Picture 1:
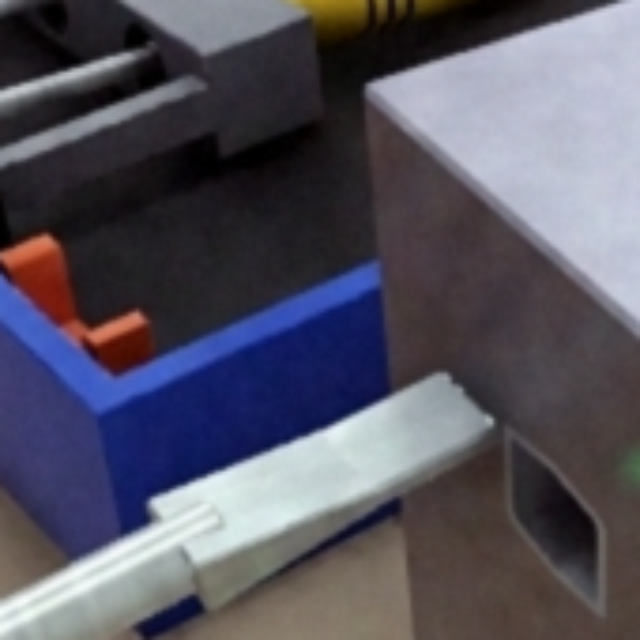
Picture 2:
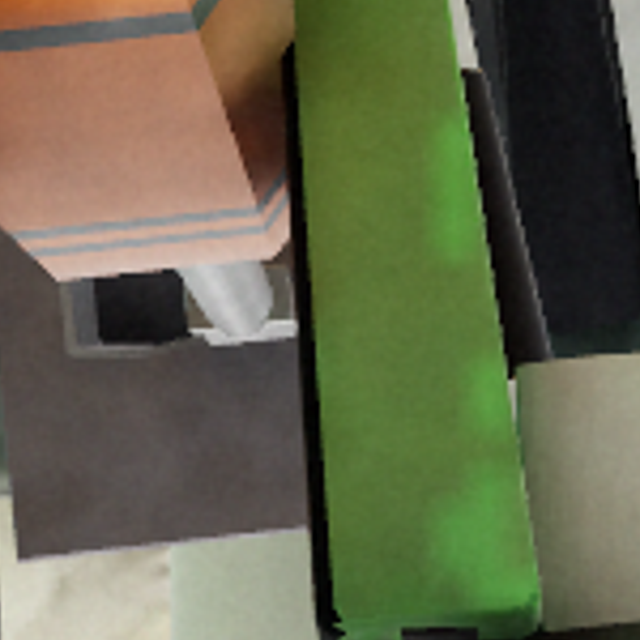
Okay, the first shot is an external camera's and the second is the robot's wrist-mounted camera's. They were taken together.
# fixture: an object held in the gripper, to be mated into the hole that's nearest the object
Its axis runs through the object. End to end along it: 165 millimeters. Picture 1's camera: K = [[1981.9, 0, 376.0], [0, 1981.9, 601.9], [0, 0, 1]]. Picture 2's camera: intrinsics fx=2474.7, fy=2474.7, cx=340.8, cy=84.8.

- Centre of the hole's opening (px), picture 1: x=553, y=520
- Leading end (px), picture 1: x=473, y=405
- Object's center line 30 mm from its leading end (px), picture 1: x=128, y=581
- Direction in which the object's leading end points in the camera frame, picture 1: [0.86, -0.46, 0.22]
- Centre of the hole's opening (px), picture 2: x=137, y=299
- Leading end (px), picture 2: x=254, y=330
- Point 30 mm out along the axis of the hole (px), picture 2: x=112, y=298
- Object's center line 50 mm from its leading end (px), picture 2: x=217, y=260
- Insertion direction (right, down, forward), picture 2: [-0.01, 0.09, 1.00]
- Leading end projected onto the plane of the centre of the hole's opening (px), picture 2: x=254, y=330
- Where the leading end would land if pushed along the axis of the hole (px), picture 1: x=480, y=402

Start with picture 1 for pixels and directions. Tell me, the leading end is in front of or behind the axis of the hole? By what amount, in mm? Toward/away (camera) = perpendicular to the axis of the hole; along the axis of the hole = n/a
Behind, 5.2 mm

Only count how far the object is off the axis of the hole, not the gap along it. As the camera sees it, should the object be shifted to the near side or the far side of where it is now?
the near side

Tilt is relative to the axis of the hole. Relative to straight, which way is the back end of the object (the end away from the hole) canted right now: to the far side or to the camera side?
Far side

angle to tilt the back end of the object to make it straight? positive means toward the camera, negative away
+4°

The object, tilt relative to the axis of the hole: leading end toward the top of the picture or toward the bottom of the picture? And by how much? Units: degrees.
Up, 6 degrees
